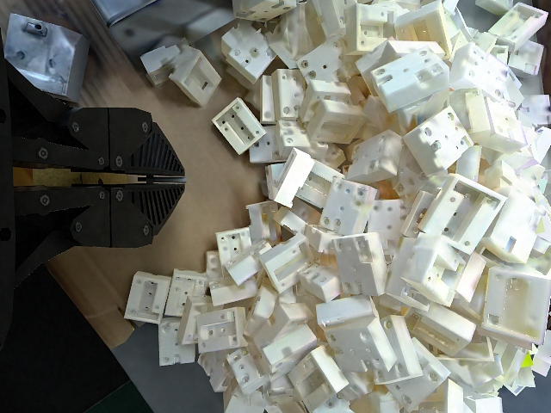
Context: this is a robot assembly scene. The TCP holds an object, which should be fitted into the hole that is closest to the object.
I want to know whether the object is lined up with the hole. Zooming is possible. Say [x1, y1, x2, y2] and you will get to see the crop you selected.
[70, 130, 200, 260]
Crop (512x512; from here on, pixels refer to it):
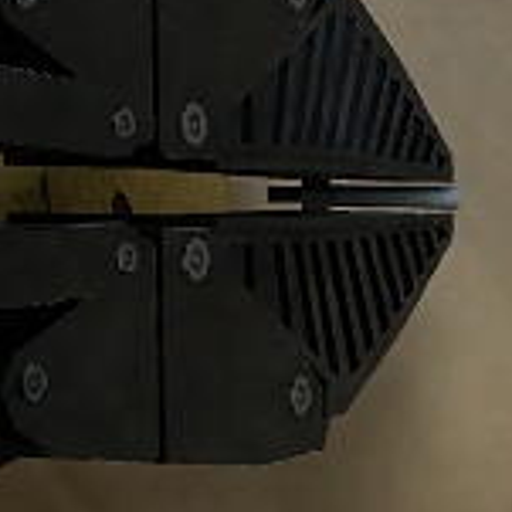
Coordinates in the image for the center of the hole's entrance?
[124, 219]
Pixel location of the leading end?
[268, 193]
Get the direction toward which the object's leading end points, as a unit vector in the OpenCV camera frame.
[-0.96, -0.01, -0.29]
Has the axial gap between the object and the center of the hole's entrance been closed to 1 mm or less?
No
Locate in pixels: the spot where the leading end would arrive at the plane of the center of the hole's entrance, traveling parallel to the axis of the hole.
[115, 216]
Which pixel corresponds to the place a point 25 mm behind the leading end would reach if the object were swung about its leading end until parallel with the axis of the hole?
[434, 169]
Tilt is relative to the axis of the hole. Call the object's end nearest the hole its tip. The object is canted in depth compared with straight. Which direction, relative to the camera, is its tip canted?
Toward the camera
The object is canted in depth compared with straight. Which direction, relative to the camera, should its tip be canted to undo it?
Away from the camera
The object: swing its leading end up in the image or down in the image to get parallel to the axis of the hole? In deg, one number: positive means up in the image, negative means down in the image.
-10.8
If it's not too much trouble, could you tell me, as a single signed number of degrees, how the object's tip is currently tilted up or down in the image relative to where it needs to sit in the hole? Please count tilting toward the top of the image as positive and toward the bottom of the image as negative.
+10.8°
